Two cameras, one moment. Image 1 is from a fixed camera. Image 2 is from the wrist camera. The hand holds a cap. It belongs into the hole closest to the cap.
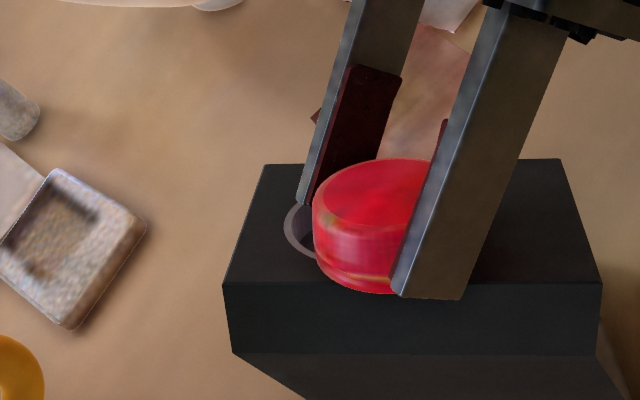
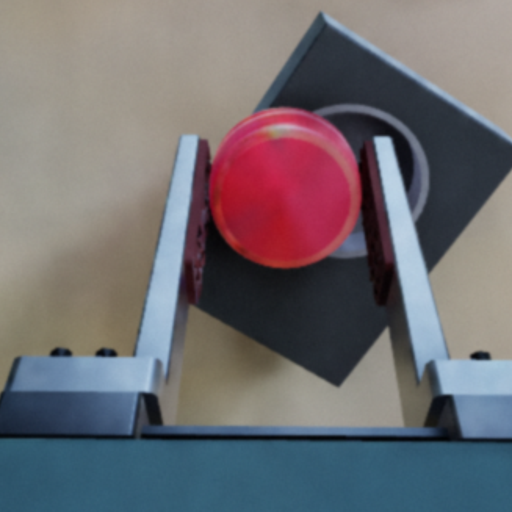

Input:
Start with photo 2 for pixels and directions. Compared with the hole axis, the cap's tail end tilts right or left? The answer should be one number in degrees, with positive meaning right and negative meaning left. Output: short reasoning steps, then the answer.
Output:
Leading end at [284, 177]
10 mm back along its center line: [284, 190]
If it were straight, that would be at [284, 192]
The difference has a component of 0.5 px right
At about 3.74 px/mm, that's 0.5 / 3.74 = 0.1 mm
Its tail end leans asin(0.1 / 10) = 1° that way, so its leading end points left
Answer: 1
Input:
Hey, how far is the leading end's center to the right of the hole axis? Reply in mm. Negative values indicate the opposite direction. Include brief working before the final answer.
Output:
Leading end at [284, 177], hole at [346, 183]
Gap along the axis ≈ 1.0 mm
Pushed straight in, it lands at [284, 176]
Its miss has a component of 60.3 px left
Scale that way ≈ 3.52 px/mm
Offset = 60.3 / 3.52 = 17.1 mm
Answer: -17.1
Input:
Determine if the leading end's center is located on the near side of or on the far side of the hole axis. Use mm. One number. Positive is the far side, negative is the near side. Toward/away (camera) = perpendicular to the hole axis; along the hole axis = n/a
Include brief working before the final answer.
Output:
Photo 2: leading end at [284, 177], hole at [346, 183]
Photo 1: leading end at [394, 247], hole at [367, 219]
Let g be the gap along the axis, d the offset away from photo 2's camera, and s the offset to the right in photo 2
s ≈ -17.2 mm
In photo 2 it looks -5.9 mm out along the axis: 0.41 g + 0.91 d + 0.11 s = -5.9
In photo 1 it looks -7.5 mm out along the axis: 0.86 g + 0.31 d + 0.4 s = -7.5
Solving: g = 1.0 mm, d = -4.9 mm
Answer: -4.9
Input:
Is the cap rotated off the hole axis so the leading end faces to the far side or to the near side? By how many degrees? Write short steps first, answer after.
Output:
If it were straight, the cap would be seen about 23° from end-on
It's seen about 20° from end-on
Its tail end leans 23 - 20 = 3° to the near side, so its leading end points to the far side
Answer: far side, 3°
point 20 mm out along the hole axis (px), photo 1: [363, 155]
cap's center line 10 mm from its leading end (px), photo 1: [391, 214]
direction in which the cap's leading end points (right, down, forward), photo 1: [0.12, 0.86, 0.49]
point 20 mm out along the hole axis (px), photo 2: [355, 214]
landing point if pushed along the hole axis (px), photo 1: [394, 250]
